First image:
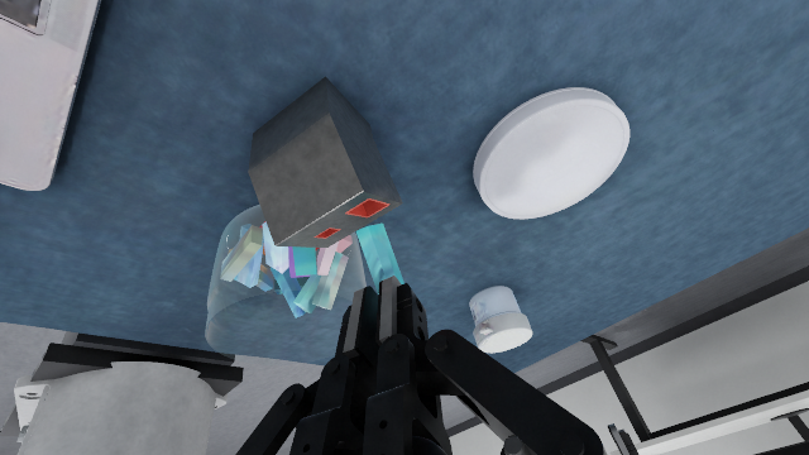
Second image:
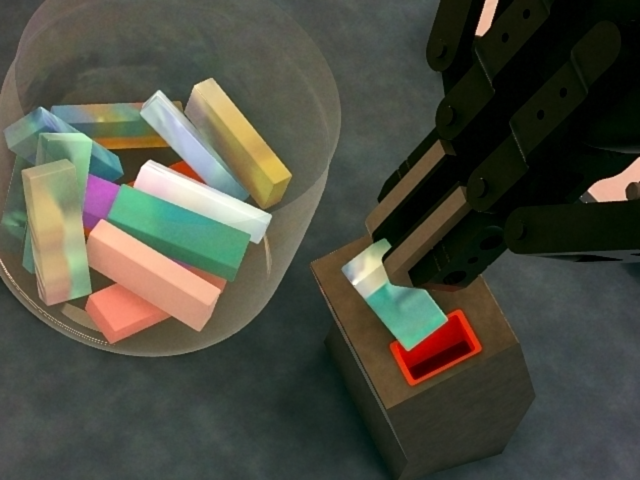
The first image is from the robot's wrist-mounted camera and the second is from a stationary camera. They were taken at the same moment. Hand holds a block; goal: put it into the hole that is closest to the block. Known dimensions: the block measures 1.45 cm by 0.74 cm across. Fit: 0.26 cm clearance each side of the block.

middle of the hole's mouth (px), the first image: (368, 208)
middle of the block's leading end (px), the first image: (369, 226)
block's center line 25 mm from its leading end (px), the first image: (386, 275)
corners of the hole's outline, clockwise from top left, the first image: (347, 212), (369, 199), (387, 204), (367, 216)
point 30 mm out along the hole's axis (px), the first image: (393, 264)
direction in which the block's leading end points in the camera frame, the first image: [-0.34, -0.94, 0.05]
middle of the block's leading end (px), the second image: (421, 327)
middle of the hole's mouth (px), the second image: (435, 347)
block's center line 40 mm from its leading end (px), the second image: (370, 263)
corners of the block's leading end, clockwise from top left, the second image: (394, 334), (435, 303), (449, 320), (408, 352)
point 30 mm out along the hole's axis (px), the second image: (419, 304)
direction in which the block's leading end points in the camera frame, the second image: [0.37, 0.46, 0.81]
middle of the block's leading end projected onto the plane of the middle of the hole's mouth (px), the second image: (426, 338)
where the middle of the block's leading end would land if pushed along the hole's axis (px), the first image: (363, 212)

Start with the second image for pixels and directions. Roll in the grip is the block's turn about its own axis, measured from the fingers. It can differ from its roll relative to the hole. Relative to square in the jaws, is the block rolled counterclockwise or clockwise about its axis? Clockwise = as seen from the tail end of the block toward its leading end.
counterclockwise

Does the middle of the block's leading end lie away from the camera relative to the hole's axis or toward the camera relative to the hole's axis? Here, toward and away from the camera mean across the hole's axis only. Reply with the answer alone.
away

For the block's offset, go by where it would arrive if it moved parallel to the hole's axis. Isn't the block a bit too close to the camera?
No

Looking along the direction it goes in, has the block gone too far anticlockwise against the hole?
Yes

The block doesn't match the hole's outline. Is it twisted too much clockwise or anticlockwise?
anticlockwise

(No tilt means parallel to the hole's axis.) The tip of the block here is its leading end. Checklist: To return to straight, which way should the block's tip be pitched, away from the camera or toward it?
The tip should be pitched 7.1° away from the camera.

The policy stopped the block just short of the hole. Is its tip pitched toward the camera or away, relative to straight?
Its tip is pitched toward the camera.

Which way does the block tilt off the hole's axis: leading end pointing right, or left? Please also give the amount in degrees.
right, 9.6°
